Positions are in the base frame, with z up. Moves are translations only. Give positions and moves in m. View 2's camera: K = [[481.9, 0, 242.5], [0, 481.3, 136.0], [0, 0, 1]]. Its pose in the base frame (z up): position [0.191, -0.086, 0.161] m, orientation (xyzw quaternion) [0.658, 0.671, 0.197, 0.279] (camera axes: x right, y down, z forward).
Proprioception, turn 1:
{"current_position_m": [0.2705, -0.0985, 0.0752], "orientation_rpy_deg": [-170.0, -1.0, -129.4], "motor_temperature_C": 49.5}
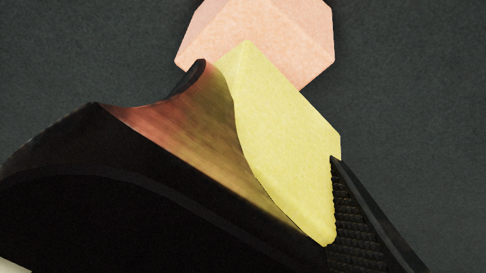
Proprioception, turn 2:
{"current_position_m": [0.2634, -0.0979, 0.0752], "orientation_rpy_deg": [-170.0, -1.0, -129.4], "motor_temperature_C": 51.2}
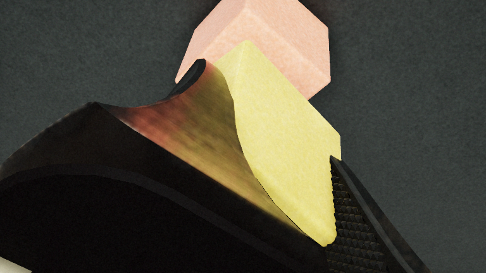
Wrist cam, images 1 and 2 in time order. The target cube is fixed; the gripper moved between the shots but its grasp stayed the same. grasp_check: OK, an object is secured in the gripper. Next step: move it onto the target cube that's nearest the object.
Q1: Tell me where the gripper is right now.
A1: [0.2634, -0.0979, 0.0752]
